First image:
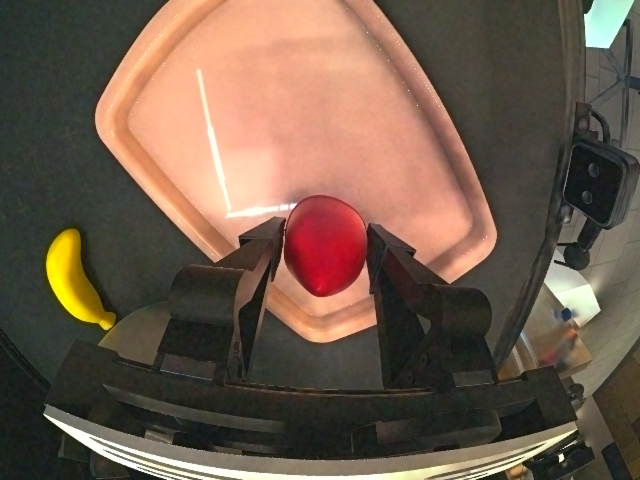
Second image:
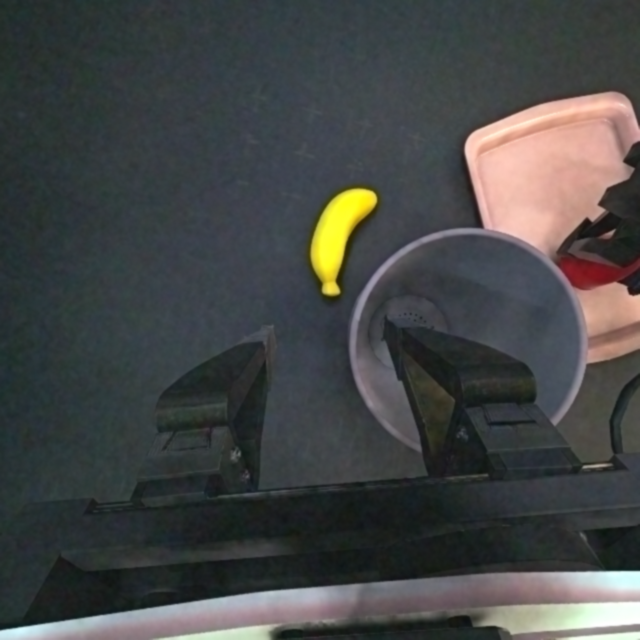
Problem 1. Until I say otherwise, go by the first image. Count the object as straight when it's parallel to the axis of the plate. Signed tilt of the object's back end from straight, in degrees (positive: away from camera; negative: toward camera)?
-7°

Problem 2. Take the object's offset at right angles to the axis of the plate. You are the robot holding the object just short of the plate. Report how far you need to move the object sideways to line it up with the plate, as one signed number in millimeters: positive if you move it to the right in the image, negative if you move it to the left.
-8.9 mm

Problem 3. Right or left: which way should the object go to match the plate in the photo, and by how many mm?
Left, 8.9 mm

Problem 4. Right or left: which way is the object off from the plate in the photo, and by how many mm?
Right, 8.9 mm

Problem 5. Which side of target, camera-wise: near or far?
Far.

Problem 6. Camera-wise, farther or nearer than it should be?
Farther

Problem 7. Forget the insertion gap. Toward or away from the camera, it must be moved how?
Toward the camera
